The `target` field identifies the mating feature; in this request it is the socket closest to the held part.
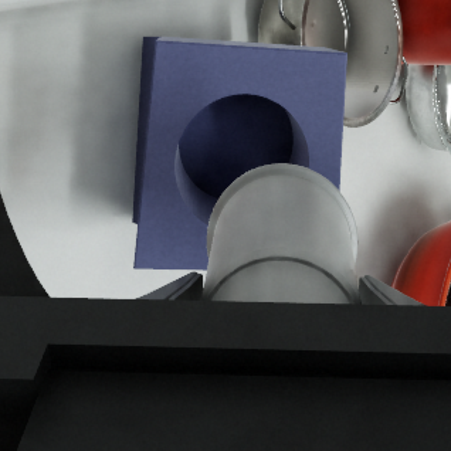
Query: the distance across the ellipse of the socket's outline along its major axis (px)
141 px

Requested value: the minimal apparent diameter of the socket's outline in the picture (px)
132 px

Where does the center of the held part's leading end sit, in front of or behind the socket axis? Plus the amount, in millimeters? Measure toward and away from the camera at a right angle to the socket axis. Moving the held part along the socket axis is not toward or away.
behind, 16.1 mm

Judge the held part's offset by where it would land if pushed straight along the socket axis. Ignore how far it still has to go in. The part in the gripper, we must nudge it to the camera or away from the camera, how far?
To the camera, 16.1 mm.

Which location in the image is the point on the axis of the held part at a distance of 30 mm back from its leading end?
(281, 290)

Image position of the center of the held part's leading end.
(282, 238)

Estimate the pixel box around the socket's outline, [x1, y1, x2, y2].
[175, 94, 308, 233]

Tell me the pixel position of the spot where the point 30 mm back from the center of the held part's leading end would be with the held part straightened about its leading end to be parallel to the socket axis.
(298, 282)

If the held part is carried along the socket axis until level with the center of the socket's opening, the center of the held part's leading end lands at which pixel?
(268, 200)

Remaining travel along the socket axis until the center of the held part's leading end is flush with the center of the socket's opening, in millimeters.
Hard to tell when looking along the axis: probably 22 to 46 mm. A side view would settle it.

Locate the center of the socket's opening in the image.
(242, 162)
